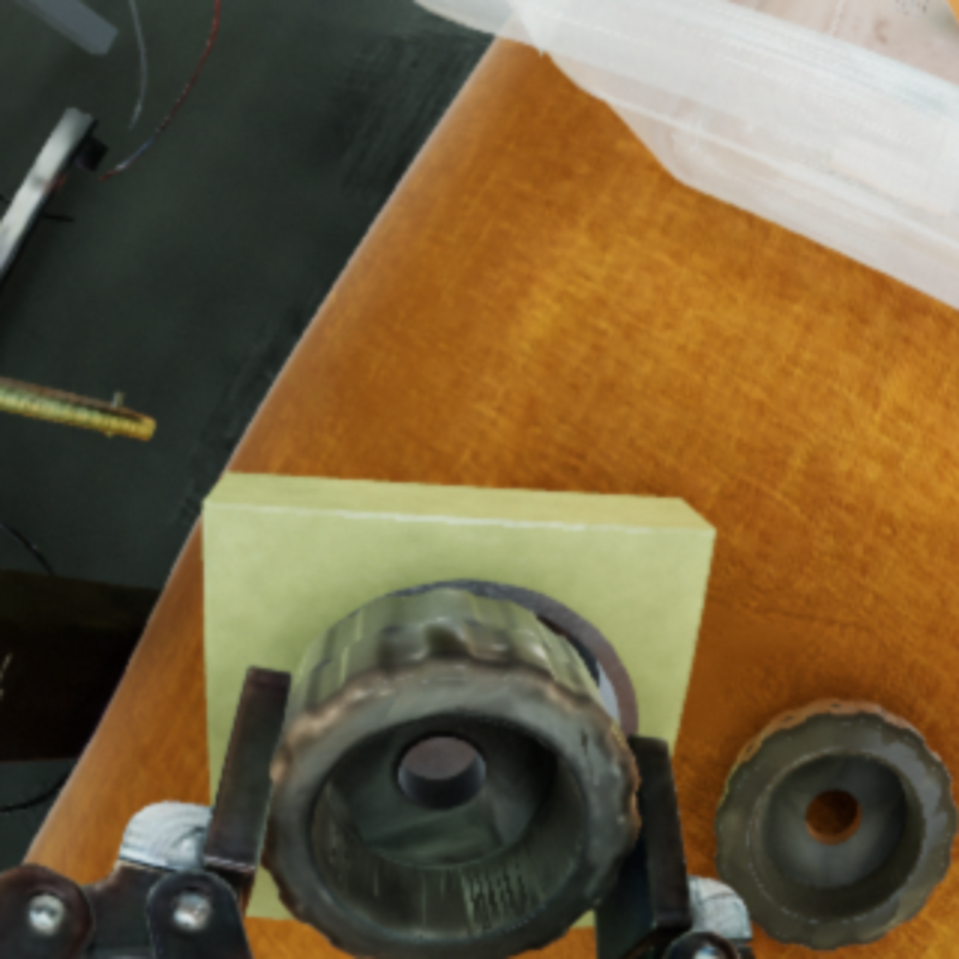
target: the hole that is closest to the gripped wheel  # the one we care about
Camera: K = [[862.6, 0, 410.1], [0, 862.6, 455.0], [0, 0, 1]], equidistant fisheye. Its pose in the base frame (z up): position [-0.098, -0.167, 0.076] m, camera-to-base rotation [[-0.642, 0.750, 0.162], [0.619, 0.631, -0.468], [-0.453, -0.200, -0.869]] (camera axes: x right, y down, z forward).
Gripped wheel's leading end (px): (438,744)
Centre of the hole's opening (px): (459,748)
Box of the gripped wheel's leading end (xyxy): [272, 588, 599, 874]
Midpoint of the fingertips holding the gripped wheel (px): (447,723)
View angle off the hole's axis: 33 deg
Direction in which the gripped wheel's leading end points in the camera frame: [-0.03, -0.16, 0.99]
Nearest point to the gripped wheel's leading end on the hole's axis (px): (463,781)
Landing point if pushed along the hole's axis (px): (435,712)
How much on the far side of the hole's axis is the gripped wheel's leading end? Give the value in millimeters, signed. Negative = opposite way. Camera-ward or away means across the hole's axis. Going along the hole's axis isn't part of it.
-8.8
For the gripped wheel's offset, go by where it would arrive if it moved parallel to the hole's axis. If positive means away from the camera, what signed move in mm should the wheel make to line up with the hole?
+8.8 mm
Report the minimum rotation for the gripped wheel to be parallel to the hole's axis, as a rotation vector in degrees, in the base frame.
[-2, 3, -2]
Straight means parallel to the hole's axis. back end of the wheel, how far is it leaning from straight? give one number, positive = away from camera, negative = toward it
-4°
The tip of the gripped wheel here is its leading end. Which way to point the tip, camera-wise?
Toward the camera.
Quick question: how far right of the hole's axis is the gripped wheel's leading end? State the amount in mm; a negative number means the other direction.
-3.9
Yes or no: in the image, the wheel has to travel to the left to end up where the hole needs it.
No
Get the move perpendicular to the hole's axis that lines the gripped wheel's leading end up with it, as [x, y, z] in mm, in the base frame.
[3.3, 7.2, -5.5]
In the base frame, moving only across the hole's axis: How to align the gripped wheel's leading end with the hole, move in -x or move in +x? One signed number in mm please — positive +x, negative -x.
+3.3
